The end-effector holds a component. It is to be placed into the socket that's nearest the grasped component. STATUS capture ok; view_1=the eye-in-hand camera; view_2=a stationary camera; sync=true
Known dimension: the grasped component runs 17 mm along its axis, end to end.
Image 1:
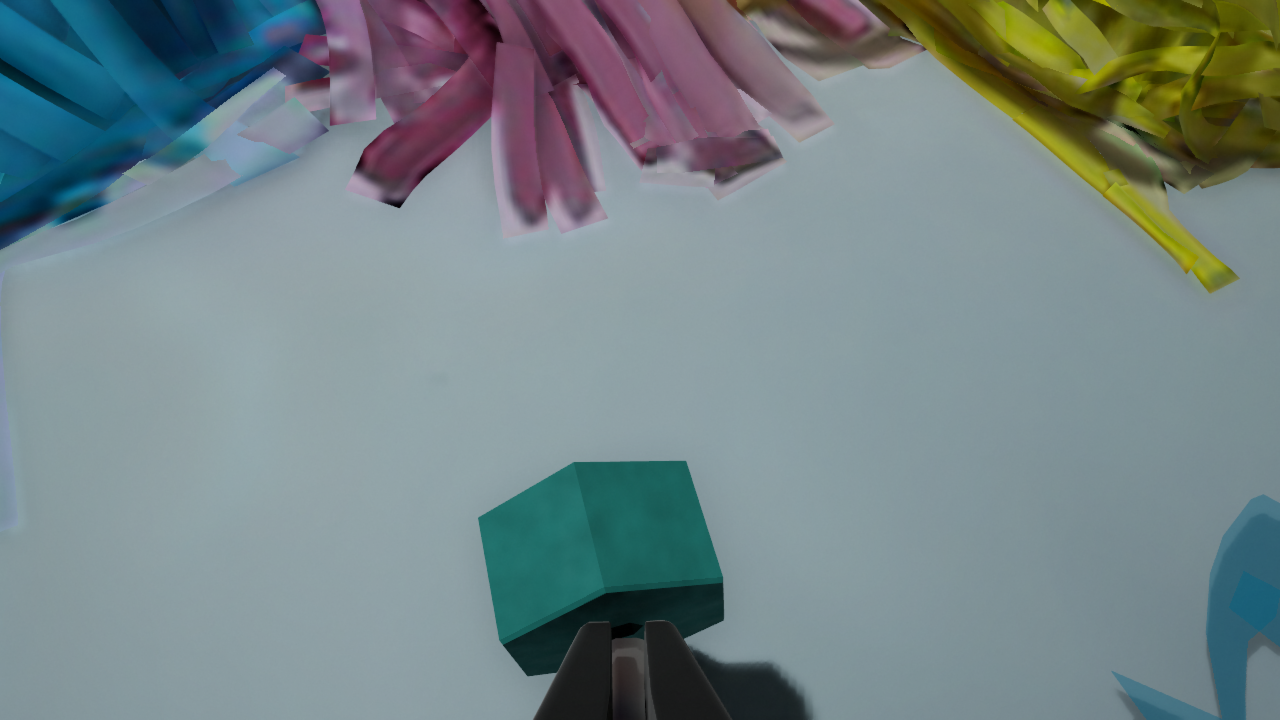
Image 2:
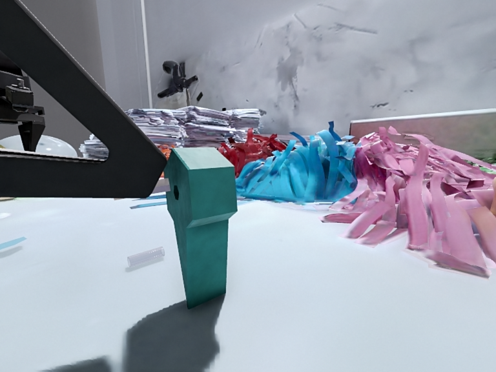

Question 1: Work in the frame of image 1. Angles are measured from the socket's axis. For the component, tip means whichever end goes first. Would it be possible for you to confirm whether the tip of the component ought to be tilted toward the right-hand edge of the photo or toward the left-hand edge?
It ought to be tilted toward the left-hand edge.
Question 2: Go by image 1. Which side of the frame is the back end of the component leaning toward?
Left
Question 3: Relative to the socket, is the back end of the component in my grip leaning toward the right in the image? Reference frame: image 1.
No
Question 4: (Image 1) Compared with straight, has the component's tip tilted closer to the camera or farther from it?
Closer to the camera.
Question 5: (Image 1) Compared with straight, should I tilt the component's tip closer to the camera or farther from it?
Farther from the camera.
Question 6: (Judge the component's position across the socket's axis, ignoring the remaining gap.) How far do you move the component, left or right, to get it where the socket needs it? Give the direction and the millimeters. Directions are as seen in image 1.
0.6 mm left
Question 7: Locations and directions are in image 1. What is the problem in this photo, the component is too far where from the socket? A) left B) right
B
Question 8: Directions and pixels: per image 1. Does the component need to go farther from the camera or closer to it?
Farther from the camera, by 3.2 mm.
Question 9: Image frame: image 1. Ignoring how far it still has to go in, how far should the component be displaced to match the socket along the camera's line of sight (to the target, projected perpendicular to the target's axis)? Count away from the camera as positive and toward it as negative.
+3.2 mm
